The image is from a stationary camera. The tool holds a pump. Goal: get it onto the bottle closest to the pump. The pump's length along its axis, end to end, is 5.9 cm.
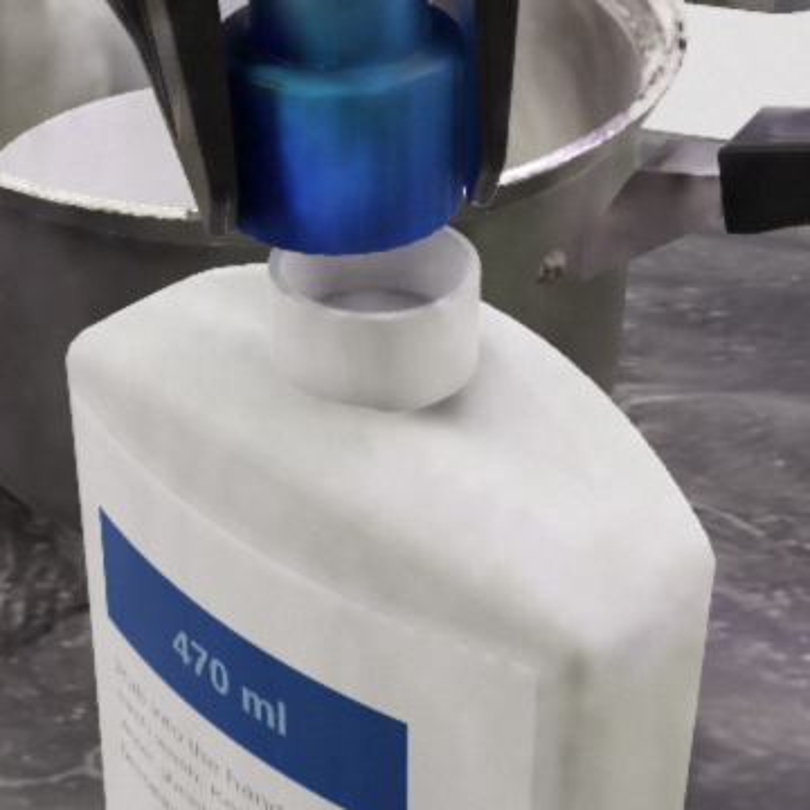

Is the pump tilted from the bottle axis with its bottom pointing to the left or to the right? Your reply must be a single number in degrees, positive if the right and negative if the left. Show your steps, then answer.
Bottom at (341, 197)
20 mm back along its center line: (337, 46)
If it were straight, that would be at (338, 47)
The difference has a component of 0.8 px to the left
At about 8.51 px/mm, that's 0.8 / 8.51 = 0.1 mm
Its upper end leans asin(0.1 / 20) = 0° that way
Answer: 0
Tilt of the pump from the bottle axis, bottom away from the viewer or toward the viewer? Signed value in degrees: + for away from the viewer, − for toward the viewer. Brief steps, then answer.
If it were straight, the pump would be seen about 61° from end-on
It's seen about 61° from end-on
Its upper end leans 61 - 61 = 0°
Answer: 0
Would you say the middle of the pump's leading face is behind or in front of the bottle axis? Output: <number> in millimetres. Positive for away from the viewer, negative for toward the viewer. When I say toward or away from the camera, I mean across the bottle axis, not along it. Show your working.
Bottom at (341, 197), bottle at (374, 261)
Gap along the axis ≈ 7.4 mm
Pushed straight on, it lands at (341, 249)
Its miss has a component of 12.0 px away from the viewer
Scale that way ≈ 4.12 px/mm
Offset = 12.0 / 4.12 = 2.9 mm
Answer: 2.9
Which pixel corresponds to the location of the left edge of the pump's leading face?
(216, 198)
